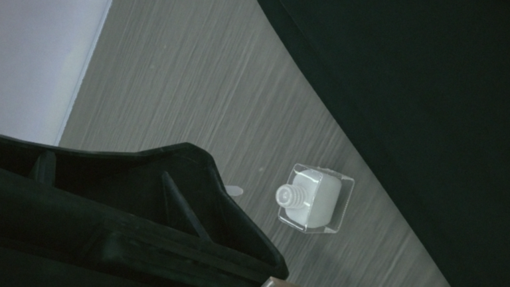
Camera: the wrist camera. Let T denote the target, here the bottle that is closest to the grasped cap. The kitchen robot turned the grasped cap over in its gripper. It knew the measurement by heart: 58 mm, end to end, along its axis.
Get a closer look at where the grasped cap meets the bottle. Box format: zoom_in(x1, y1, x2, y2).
zoom_in(210, 130, 330, 250)
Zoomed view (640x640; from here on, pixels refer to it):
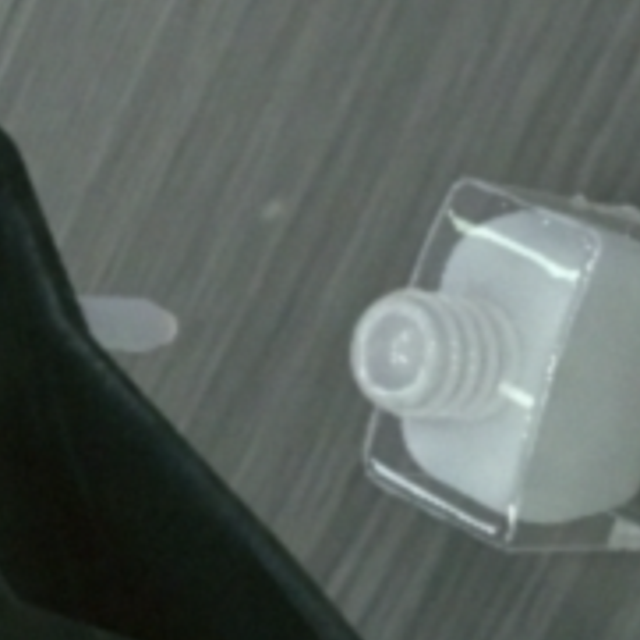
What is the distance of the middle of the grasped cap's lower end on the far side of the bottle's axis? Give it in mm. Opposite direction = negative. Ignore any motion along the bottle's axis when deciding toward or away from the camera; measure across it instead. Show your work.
Leading end at [167, 327], bottle at [390, 351]
Gap along the axis ≈ 32.6 mm
Pushed straight in, it lands at [416, 351]
Its miss has a component of 25.8 px nearer to the camera
Scale that way ≈ 8.35 px/mm
Offset = 25.8 / 8.35 = 3.1 mm
Answer: -3.1
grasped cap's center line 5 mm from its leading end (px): [126, 324]
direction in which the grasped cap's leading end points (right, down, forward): [0.64, 0.14, 0.76]
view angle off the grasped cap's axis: 41 deg
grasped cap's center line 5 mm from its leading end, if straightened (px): [124, 323]
